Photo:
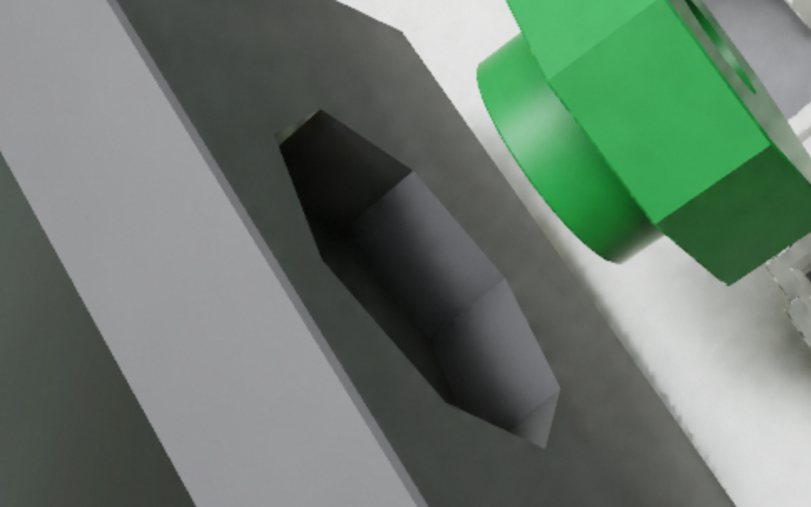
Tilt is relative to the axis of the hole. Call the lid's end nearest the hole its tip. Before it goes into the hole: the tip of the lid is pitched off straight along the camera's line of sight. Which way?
Away from the lens

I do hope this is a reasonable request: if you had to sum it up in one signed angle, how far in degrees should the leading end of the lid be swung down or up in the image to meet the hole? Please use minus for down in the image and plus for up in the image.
-3.5°

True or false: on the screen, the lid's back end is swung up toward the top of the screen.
False

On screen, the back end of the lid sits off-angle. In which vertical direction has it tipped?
Down
